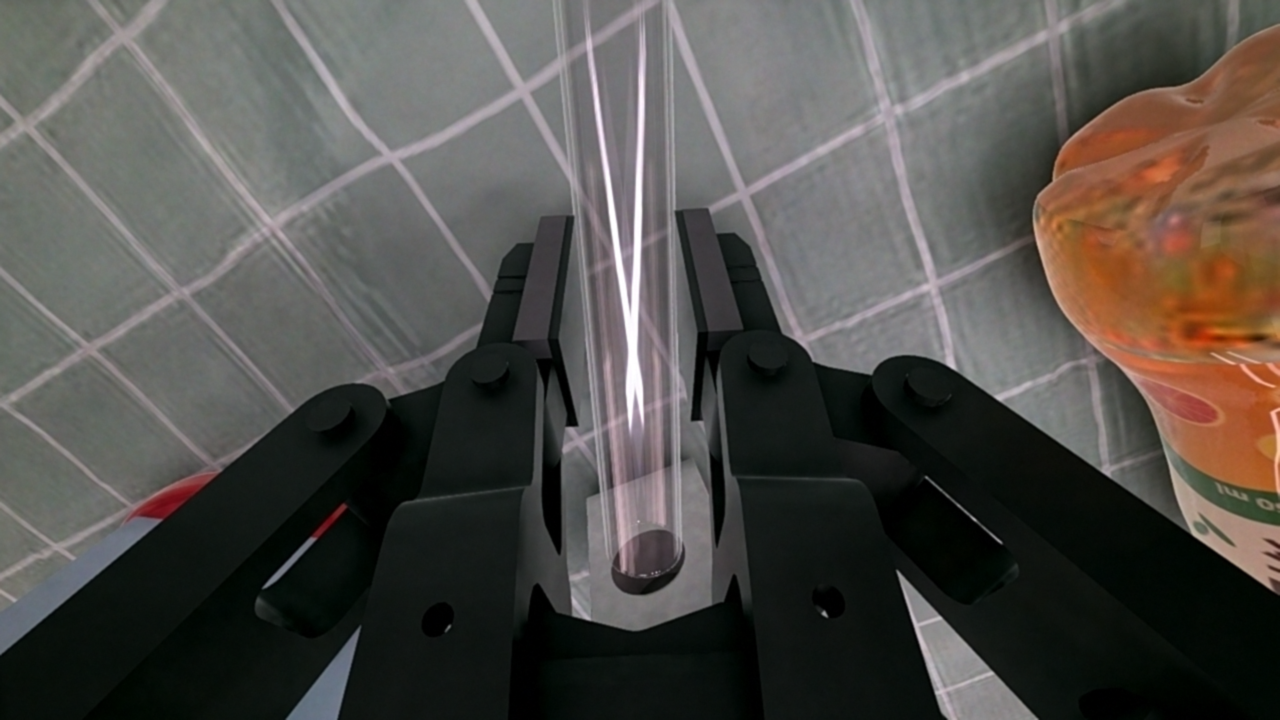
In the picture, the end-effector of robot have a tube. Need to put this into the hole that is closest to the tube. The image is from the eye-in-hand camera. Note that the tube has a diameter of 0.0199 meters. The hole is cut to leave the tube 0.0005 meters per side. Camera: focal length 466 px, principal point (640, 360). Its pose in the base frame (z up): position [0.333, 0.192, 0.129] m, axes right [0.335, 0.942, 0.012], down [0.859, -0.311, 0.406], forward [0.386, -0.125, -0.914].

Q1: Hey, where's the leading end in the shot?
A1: (644, 548)
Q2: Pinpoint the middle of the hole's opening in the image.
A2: (647, 560)
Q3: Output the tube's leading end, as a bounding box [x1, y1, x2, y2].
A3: [606, 522, 681, 578]
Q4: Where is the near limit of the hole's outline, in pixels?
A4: (661, 588)
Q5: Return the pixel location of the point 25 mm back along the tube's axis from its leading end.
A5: (639, 468)
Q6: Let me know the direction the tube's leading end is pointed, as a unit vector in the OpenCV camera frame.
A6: [0.05, 0.93, 0.37]
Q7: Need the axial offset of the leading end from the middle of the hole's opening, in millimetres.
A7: 4
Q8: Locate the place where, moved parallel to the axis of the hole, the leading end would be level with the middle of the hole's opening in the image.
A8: (648, 558)
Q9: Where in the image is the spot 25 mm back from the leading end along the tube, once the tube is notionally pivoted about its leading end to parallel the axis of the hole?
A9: (609, 476)
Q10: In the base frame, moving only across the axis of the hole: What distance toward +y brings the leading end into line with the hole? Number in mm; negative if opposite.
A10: 0
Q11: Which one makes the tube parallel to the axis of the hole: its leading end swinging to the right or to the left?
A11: Right
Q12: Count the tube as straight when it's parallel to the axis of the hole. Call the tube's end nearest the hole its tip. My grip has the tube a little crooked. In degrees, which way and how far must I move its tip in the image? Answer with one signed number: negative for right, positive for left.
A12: -17°
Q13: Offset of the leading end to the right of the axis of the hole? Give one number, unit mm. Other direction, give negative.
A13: 0
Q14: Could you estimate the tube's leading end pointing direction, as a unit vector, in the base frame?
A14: [0.96, -0.29, 0.04]
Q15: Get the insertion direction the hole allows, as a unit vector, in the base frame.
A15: [1.00, 0.00, 0.00]
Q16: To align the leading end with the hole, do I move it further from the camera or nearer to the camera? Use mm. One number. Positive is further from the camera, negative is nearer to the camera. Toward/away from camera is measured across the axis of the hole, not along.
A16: 0
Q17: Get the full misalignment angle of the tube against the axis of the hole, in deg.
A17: 17
